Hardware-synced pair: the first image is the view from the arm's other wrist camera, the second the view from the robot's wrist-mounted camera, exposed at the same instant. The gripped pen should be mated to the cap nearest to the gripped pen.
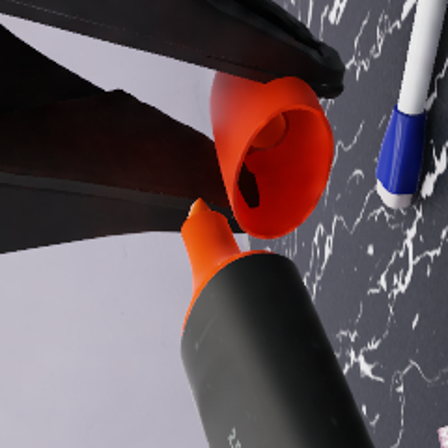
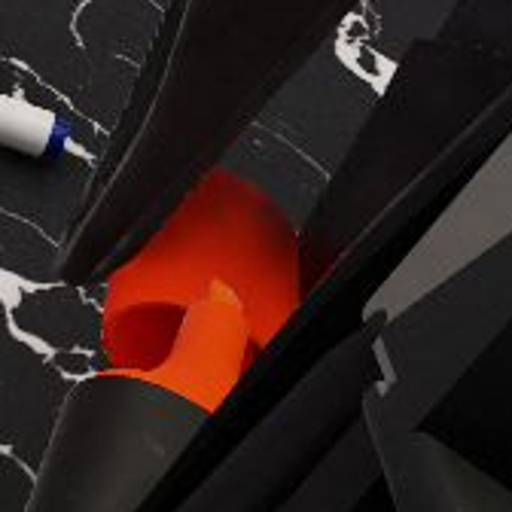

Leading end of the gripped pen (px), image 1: (194, 203)
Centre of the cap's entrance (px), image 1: (282, 176)
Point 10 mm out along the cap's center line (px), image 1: (295, 208)
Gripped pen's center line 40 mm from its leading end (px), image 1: (263, 387)
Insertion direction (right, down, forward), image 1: [-0.18, -0.70, 0.69]
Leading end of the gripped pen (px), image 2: (227, 287)
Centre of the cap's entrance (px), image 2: (199, 367)
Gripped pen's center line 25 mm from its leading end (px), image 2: (181, 438)
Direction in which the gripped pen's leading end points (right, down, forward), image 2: [0.27, -0.60, 0.75]
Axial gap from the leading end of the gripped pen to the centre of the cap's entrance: 2.9 mm
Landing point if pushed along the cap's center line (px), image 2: (229, 272)
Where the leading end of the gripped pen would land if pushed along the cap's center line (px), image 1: (192, 194)

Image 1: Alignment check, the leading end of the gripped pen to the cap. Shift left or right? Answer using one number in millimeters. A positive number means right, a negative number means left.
15.6

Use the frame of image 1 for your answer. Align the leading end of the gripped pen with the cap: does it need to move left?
No

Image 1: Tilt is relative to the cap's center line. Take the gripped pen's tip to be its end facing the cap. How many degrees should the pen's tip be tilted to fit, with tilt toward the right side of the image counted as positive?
3.8°

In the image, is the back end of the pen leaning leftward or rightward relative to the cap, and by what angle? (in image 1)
Rightward, 3.8°

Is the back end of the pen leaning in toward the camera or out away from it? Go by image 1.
away

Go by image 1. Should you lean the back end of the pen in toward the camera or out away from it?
toward
